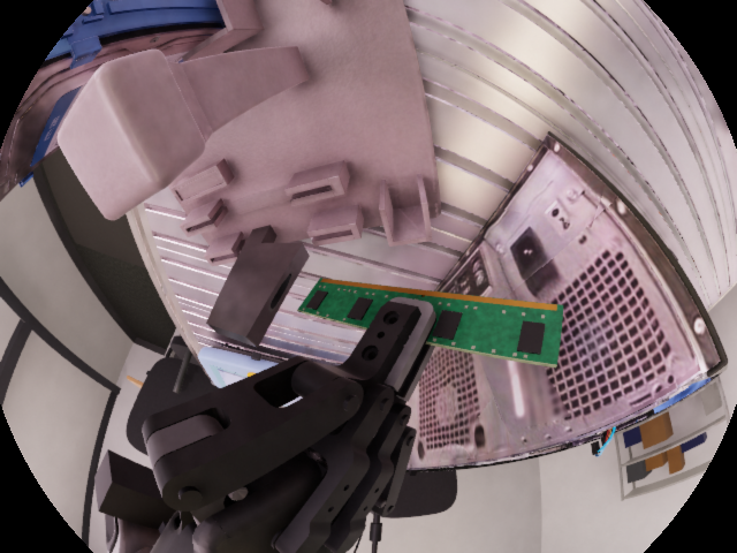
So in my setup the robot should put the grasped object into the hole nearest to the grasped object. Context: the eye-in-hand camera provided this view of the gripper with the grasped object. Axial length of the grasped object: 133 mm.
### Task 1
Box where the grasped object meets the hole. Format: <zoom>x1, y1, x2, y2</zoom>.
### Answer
<zoom>250, 210, 430, 390</zoom>
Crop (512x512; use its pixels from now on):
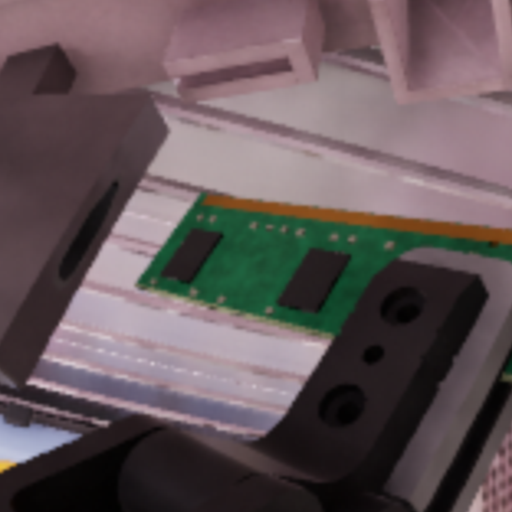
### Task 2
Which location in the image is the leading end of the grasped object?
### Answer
(169, 239)
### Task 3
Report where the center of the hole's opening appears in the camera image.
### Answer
(89, 229)
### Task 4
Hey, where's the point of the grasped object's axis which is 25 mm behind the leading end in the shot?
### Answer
(253, 255)
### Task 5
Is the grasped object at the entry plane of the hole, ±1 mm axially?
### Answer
no
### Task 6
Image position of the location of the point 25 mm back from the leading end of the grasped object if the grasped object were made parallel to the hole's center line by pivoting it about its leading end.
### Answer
(273, 252)
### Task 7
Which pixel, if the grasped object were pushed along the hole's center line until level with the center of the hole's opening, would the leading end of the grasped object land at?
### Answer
(96, 230)
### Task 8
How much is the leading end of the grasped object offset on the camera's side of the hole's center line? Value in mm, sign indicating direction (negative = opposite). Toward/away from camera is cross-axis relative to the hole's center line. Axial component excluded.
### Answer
-2
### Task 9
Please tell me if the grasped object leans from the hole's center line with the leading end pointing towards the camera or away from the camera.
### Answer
away
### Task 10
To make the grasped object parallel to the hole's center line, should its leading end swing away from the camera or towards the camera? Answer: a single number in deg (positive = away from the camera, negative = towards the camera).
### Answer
-15
